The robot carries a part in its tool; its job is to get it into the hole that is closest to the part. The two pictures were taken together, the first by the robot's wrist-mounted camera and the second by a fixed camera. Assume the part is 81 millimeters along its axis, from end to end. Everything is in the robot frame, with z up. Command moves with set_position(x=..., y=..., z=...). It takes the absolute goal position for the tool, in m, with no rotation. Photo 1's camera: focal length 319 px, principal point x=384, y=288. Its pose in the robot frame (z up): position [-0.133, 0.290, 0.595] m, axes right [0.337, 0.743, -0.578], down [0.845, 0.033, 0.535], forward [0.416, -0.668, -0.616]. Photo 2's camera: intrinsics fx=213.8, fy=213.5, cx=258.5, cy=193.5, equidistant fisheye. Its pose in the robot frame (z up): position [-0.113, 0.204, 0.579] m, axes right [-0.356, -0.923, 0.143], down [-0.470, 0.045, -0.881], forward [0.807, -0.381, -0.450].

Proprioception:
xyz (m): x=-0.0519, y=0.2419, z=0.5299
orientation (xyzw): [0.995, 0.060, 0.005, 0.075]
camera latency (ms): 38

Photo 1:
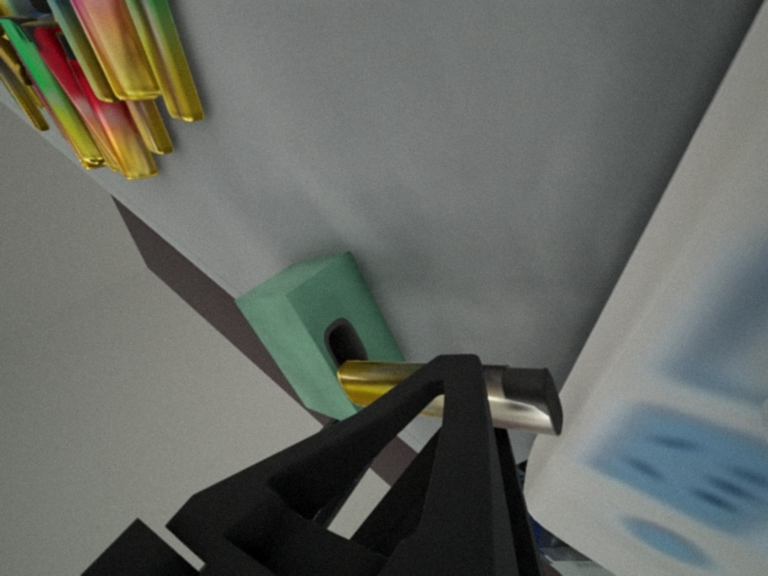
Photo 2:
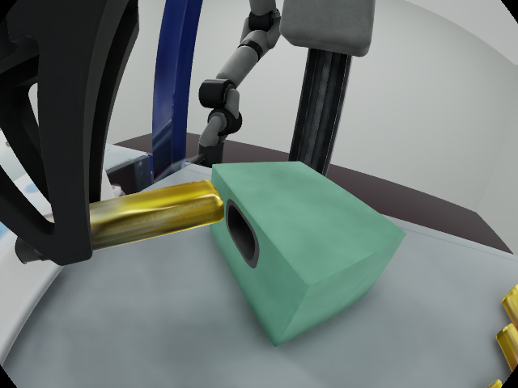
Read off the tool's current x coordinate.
-0.0519 m
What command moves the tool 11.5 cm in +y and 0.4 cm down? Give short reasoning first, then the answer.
Now at x=-0.0519, y=0.2419, z=0.5299
Move by x=0.0000, y=0.1150, z=-0.0040
x: -0.0519 + 0.0000 = -0.0519
y: 0.2419 + 0.1150 = 0.3569
z: 0.5299 - 0.0040 = 0.5259
So: set_position(x=-0.0519, y=0.3569, z=0.5259)
